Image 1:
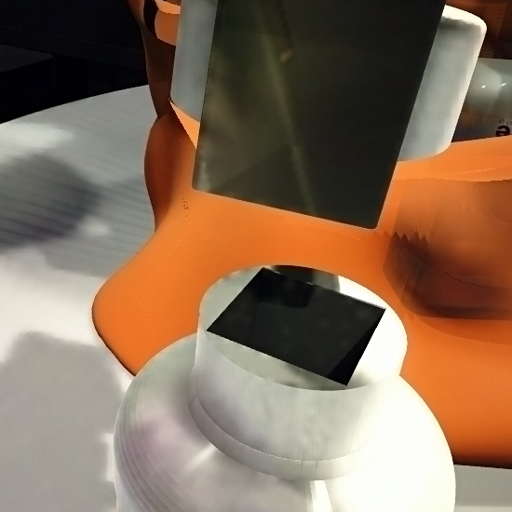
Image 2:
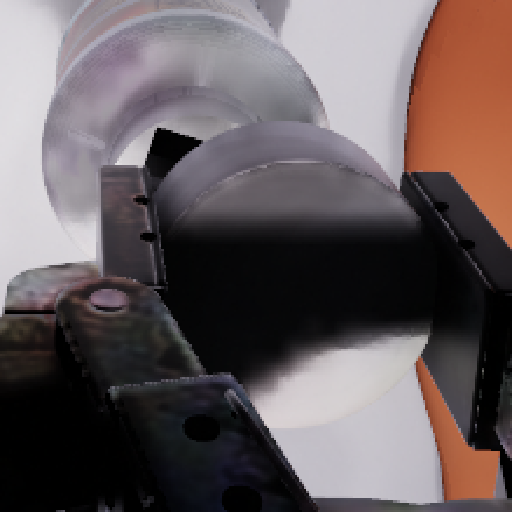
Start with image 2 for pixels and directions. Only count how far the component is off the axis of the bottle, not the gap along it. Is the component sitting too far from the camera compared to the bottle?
No
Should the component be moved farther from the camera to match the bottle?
Yes
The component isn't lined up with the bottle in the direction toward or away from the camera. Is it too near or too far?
Too near
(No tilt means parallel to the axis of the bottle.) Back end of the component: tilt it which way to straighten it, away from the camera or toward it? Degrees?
Toward the camera, 4°
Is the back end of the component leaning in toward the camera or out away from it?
away
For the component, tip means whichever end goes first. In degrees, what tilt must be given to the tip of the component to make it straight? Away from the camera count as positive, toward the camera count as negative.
+4°
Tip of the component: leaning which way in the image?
Left
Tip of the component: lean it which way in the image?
Right
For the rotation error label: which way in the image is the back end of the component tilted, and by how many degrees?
Right, 2°
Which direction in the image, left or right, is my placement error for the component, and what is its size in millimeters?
Right, 10 mm
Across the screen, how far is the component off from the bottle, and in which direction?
10 mm to the right
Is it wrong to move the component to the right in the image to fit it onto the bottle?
Yes
